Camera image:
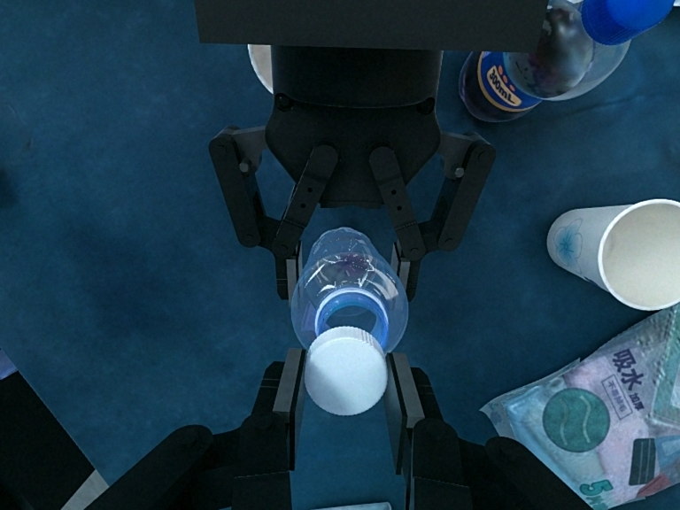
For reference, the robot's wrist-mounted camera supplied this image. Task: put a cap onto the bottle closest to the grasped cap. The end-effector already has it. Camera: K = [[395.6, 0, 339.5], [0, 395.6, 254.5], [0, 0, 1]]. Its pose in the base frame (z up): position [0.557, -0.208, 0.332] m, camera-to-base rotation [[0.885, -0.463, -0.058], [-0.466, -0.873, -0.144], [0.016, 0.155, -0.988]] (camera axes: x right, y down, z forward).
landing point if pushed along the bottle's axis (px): [345, 361]
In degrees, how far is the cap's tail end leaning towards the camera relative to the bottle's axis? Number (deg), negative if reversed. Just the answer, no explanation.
-1
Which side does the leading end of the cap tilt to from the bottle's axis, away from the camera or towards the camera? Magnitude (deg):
towards, 1°
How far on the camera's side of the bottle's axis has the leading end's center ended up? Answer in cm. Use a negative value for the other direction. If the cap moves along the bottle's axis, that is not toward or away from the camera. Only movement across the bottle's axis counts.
-1.08
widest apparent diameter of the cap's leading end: 80 px
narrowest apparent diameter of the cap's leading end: 74 px
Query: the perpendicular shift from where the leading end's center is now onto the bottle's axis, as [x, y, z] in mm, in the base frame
[7.9, 8.5, 0.0]
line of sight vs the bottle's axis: 21°
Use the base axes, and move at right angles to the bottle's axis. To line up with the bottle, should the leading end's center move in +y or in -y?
+y
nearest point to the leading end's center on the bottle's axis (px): [353, 337]
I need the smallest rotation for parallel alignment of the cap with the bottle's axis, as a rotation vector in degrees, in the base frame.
[-1, 1, 0]
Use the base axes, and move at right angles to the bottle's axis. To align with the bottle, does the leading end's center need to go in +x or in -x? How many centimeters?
+x, 0.79 cm
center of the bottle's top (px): [352, 334]
